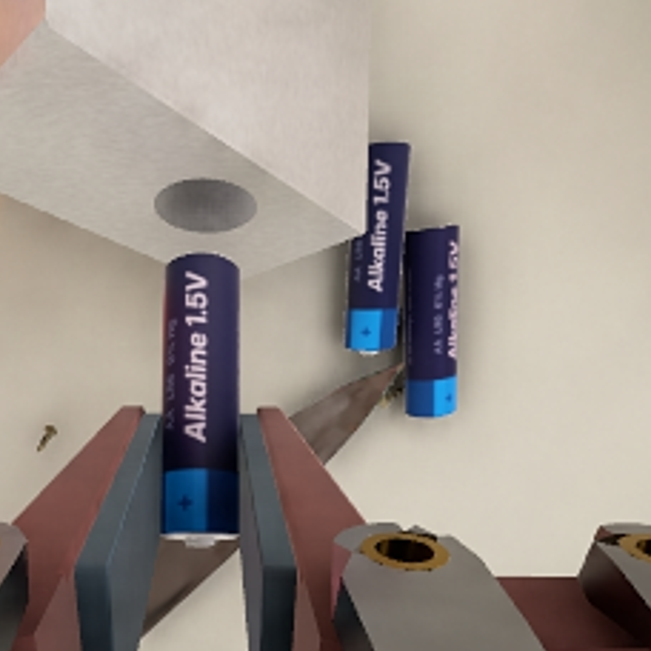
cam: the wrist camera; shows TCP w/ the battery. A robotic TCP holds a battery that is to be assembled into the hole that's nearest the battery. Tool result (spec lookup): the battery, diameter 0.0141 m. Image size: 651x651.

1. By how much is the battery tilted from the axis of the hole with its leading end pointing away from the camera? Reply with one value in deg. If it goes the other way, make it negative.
6
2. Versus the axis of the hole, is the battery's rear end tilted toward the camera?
Yes
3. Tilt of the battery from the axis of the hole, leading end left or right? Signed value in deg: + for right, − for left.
-1
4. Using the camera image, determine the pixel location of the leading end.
(201, 271)
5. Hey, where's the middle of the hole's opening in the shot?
(205, 207)
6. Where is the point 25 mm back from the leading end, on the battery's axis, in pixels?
(200, 404)
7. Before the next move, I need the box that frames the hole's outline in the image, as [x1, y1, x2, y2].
[154, 178, 257, 233]
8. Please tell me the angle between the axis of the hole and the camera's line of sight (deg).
62°
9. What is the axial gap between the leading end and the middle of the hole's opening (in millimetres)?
11.0 mm
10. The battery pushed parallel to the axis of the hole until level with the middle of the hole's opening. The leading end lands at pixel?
(203, 212)
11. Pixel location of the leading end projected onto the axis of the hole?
(203, 268)
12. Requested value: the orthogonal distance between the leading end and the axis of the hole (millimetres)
1.5 mm
